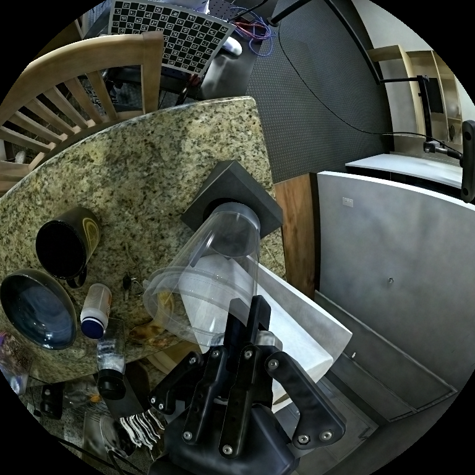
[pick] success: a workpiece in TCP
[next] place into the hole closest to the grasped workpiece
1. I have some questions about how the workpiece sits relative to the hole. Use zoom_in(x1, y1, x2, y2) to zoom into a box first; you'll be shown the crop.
zoom_in(130, 170, 320, 360)
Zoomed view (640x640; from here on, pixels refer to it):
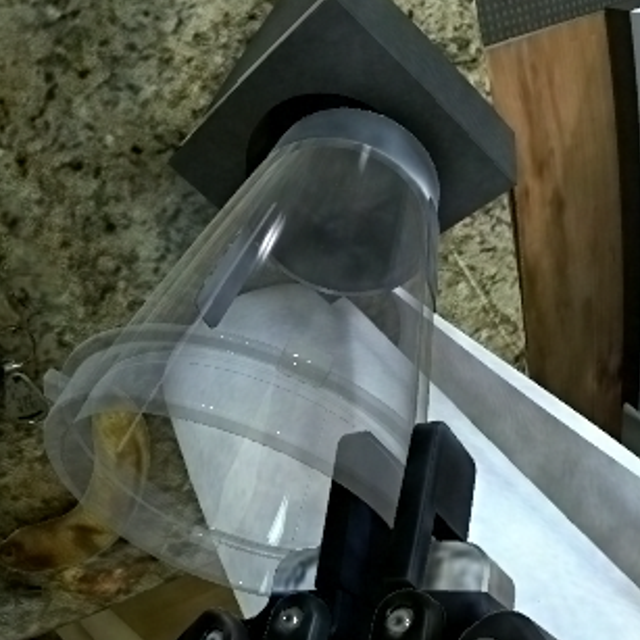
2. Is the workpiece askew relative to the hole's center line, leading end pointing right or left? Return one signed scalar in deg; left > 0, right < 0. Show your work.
Leading end at [354, 183]
50 mm back along its center line: [325, 256]
If it were straight, that would be at [327, 258]
The difference has a component of 2.8 px left
At about 2.78 px/mm, that's 2.8 / 2.78 = 1.0 mm
Its back end leans asin(1.0 / 50) = 1° that way, so its leading end points right
Final answer: -1
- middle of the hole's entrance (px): [329, 173]
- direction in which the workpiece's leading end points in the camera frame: [0.19, -0.58, 0.79]
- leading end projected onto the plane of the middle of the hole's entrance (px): [356, 176]
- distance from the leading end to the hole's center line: 11.9 mm
